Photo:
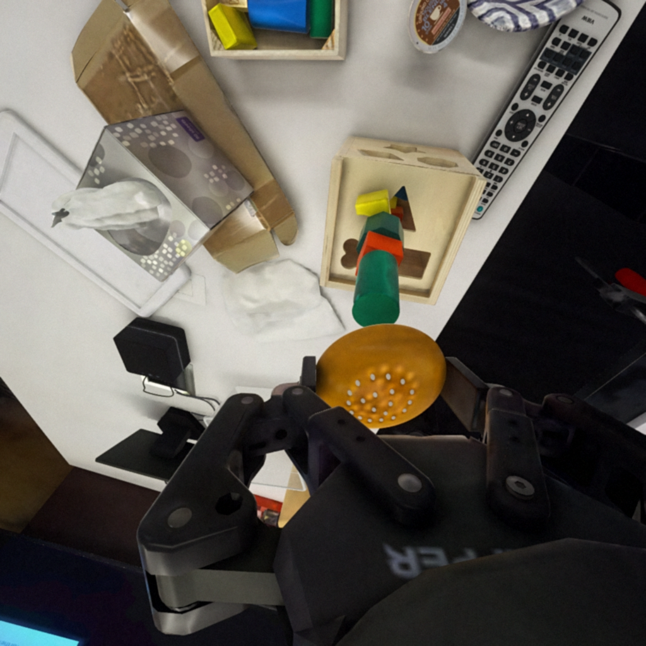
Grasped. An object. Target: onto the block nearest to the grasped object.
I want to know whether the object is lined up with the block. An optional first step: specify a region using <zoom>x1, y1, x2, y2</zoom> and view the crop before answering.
<zoom>250, 250, 470, 470</zoom>
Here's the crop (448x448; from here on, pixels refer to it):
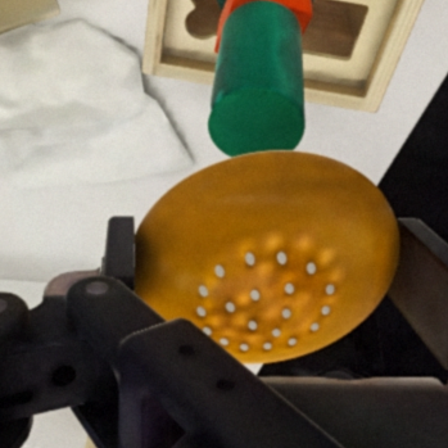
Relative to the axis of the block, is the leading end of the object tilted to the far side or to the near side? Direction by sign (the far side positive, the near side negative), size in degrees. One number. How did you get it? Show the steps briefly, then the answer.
Leading end at (259,254)
10 mm back along its center line: (267,282)
If it were straight, that would be at (257,284)
The difference has a component of 1.4 px to the near side
At about 2.46 px/mm, that's 1.4 / 2.46 = 0.6 mm
Its tail end leans asin(0.6 / 10) = 3° that way, so its leading end points to the far side
Answer: 3
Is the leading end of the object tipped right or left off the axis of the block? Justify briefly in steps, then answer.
Leading end at (259,254)
10 mm back along its center line: (267,282)
If it were straight, that would be at (257,284)
The difference has a component of 9.7 px right
At about 3.94 px/mm, that's 9.7 / 3.94 = 2.5 mm
Its tail end leans asin(2.5 / 10) = 14° that way, so its leading end points left
Answer: Left
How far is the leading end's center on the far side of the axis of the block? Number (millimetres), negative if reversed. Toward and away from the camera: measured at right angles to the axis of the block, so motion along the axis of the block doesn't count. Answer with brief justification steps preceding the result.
Leading end at (259,254), block at (255,128)
Gap along the axis ≈ 42.4 mm
Pushed straight on, it lands at (263,155)
Its miss has a component of 26.1 px to the far side
Scale that way ≈ 2.44 px/mm
Offset = 26.1 / 2.44 = 10.7 mm
Answer: 10.7
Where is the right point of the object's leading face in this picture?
(388,241)
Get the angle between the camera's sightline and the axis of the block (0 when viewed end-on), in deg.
37°
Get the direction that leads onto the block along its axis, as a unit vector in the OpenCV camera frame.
[0.17, -0.63, 0.76]
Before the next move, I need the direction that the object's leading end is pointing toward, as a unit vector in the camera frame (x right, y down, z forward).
[-0.07, -0.58, 0.81]
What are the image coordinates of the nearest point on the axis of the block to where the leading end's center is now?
(249,226)
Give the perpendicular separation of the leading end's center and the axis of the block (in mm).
11.1 mm
